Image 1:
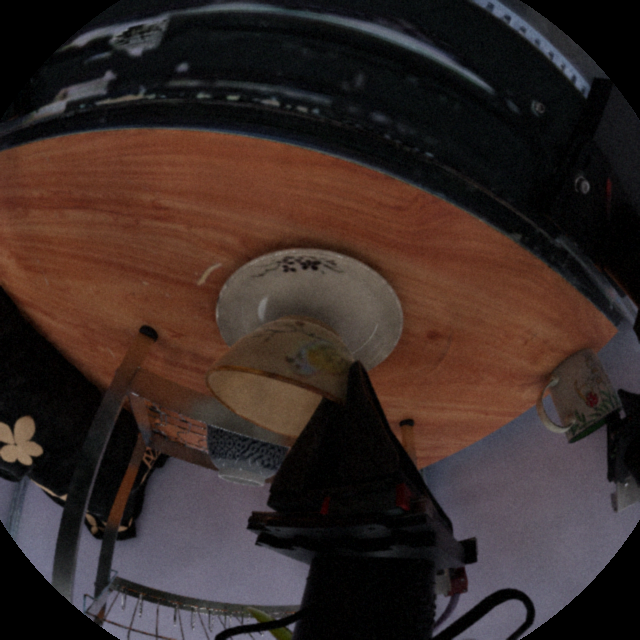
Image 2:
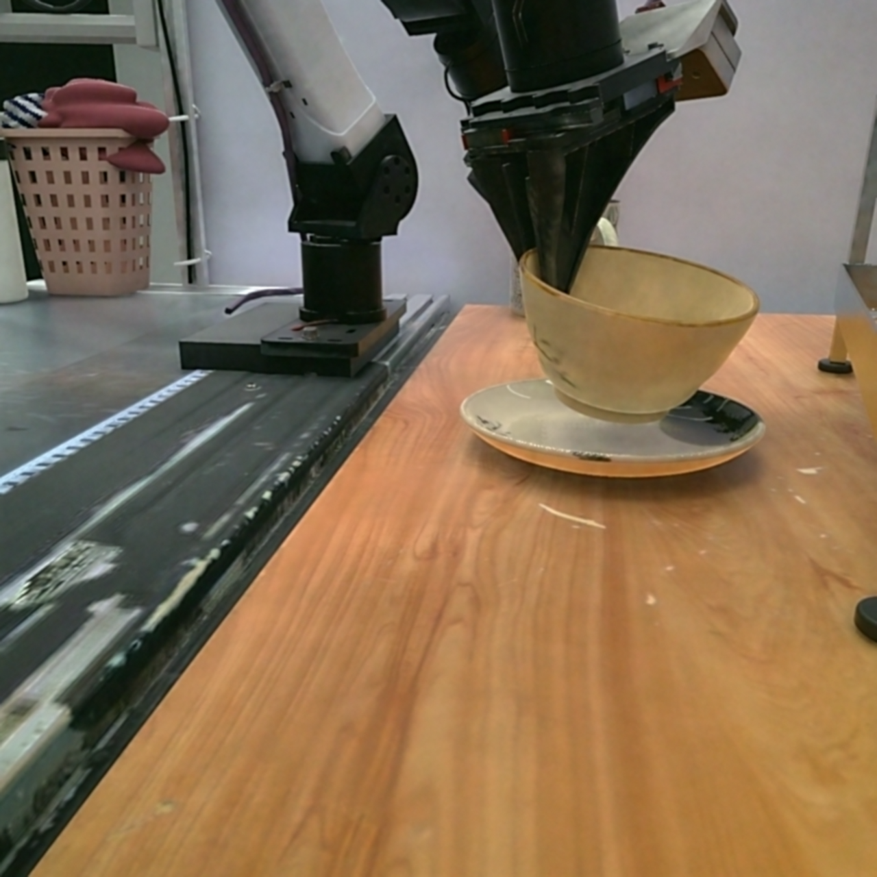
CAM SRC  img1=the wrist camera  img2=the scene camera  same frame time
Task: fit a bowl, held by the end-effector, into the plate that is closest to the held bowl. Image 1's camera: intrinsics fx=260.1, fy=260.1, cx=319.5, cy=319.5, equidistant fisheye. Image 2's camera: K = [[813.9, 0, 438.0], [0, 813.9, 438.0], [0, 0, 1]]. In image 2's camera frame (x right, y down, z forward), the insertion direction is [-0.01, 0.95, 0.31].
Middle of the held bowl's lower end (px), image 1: (306, 340)
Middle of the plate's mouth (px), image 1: (309, 333)
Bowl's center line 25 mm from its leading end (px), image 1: (297, 367)
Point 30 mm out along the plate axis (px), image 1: (306, 363)
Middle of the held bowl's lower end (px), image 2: (610, 398)
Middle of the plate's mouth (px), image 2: (607, 411)
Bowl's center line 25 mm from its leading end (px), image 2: (620, 352)
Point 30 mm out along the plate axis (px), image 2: (611, 354)
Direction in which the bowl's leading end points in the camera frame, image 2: [-0.10, 0.88, 0.47]
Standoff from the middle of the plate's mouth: 8 mm
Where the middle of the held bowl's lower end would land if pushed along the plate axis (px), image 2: (609, 412)
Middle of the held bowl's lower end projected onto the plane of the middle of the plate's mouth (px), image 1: (307, 333)
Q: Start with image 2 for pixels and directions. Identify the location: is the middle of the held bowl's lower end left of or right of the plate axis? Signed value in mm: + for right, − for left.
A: 1
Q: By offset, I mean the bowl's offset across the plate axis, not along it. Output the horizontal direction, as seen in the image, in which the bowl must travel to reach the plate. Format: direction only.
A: left
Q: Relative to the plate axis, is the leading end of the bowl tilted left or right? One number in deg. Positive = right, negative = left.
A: -7
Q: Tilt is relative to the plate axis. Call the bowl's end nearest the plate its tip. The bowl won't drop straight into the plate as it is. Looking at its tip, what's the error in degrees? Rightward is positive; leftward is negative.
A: -7°
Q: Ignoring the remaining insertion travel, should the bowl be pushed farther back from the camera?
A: Yes.
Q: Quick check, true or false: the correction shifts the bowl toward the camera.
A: False
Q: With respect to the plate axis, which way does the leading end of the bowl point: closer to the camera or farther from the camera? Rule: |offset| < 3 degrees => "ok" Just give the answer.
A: Farther
